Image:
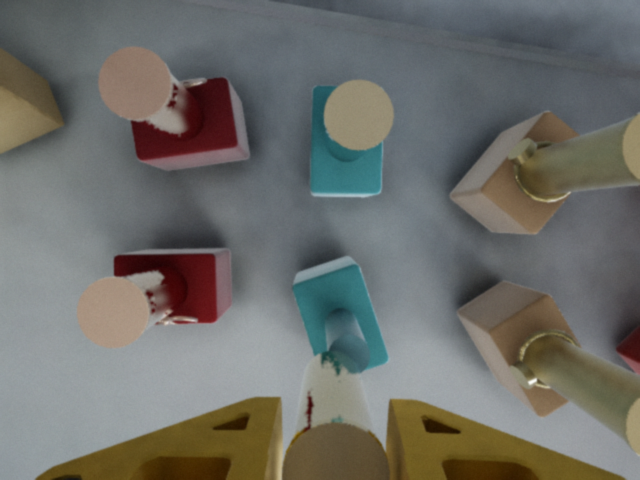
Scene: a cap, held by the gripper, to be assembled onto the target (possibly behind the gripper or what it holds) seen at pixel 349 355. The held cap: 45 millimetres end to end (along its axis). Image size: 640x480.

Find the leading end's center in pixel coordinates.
(332, 379)

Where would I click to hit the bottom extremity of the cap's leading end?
(332, 407)

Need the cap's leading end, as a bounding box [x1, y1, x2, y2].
[303, 350, 360, 407]

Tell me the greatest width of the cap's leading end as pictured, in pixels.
58

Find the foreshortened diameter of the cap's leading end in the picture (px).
57

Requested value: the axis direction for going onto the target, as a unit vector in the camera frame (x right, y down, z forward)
[-0.01, -0.03, 1.00]

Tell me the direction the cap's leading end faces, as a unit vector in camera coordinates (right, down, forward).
[0.01, -0.04, 1.00]

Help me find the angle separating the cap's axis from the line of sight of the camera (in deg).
16

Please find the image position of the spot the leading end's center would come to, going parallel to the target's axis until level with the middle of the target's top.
(331, 377)

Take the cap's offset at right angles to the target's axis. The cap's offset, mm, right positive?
-3.8 mm

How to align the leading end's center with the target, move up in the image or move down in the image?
up

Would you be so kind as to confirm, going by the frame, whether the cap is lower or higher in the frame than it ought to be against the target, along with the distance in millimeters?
Lower, 4.7 mm

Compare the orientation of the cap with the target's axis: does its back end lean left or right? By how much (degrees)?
1 deg left

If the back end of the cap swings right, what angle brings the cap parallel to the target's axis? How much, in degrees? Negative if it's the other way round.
1
